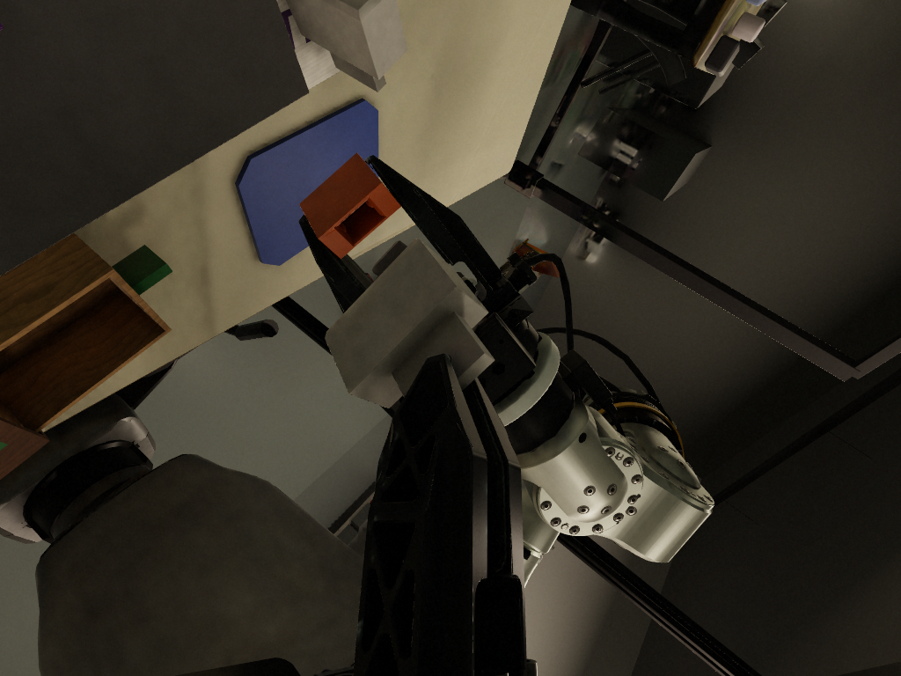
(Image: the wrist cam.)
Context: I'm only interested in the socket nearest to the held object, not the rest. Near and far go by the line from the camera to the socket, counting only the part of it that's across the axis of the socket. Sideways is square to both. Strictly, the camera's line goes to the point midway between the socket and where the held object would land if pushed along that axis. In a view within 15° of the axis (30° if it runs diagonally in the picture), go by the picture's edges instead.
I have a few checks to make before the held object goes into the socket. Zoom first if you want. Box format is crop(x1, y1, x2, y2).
crop(230, 170, 450, 390)
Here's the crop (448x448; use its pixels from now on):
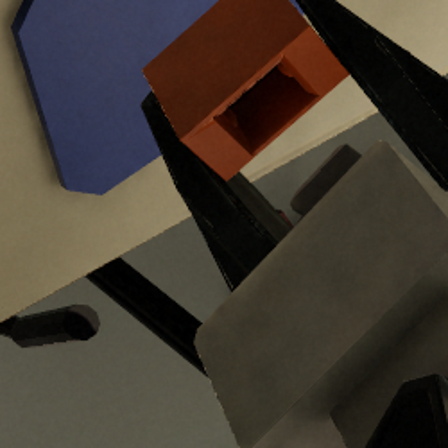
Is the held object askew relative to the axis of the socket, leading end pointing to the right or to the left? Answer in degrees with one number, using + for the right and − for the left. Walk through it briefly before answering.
Leading end at (326, 175)
30 mm back along its center line: (399, 282)
If it were straight, that would be at (398, 283)
The difference has a component of 1.7 px to the right
At about 6.72 px/mm, that's 1.7 / 6.72 = 0.3 mm
Its back end leans asin(0.3 / 30) = 1° that way, so its leading end points to the left
So: -1
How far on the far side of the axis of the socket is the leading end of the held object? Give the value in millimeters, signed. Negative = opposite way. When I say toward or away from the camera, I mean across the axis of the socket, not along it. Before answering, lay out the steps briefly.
Leading end at (326, 175), socket at (267, 106)
Gap along the axis ≈ 28.9 mm
Pushed straight in, it lands at (271, 94)
Its miss has a component of 7.5 px nearer to the camera
Scale that way ≈ 4.65 px/mm
Offset = 7.5 / 4.65 = 1.6 mm
So: -1.6
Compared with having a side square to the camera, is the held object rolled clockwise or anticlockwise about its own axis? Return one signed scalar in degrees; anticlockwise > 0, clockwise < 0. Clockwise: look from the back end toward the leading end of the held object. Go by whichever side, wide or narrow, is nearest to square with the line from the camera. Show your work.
Across its leading end, its midline runs from (301, 202) to (352, 149)
Square to the camera, that would run from (296, 196) to (357, 155)
So it's rolled about 15° anticlockwise
So: +15
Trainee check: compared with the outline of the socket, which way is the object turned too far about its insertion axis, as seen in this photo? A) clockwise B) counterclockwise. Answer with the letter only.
B
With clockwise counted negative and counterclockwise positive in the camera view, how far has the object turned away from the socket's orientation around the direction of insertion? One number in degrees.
+7°
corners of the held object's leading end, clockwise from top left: (339, 139), (364, 158), (314, 211), (288, 193)
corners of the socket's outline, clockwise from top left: (217, 117), (283, 59), (315, 95), (251, 150)
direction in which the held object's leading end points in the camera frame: [-0.44, -0.64, 0.63]
